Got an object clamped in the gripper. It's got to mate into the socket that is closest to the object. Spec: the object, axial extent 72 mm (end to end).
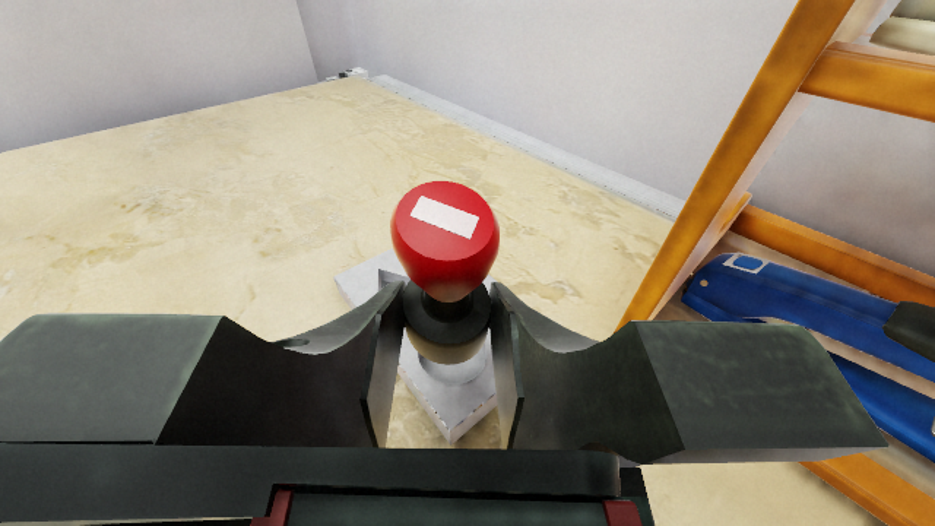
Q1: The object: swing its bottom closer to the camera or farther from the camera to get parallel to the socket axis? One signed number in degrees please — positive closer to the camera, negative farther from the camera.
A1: +11
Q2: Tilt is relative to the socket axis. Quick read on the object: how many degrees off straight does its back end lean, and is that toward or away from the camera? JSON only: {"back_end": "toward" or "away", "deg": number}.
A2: {"back_end": "toward", "deg": 11}
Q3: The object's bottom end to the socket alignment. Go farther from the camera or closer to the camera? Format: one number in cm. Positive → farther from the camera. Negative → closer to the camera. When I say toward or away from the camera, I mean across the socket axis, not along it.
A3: +0.99
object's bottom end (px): [446, 323]
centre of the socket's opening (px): [452, 350]
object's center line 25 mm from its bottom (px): [444, 297]
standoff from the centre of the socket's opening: 3.93 cm
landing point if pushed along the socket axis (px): [448, 366]
